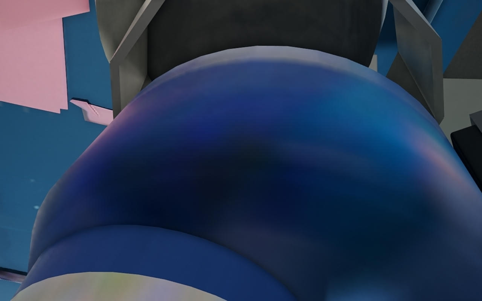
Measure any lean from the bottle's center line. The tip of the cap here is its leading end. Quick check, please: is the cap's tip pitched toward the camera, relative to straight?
No
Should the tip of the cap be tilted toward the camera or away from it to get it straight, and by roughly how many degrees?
Toward the camera, 8.8°
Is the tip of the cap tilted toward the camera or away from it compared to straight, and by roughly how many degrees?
Away from the camera, 8.8°
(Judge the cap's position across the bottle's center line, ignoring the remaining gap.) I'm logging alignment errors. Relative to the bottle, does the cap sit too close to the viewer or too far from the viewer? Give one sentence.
It sits too far from the viewer.
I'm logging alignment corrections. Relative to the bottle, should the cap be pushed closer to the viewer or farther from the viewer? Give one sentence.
It should be pushed closer to the viewer.
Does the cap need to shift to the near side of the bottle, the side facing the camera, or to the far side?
near
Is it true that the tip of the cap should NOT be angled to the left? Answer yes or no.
no
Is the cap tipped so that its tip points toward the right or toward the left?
Its tip points toward the right.
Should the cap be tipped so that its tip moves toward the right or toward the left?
Its tip should move toward the left.
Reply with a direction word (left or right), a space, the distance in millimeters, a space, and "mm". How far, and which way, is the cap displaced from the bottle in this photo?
left 0.7 mm
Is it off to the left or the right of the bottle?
left
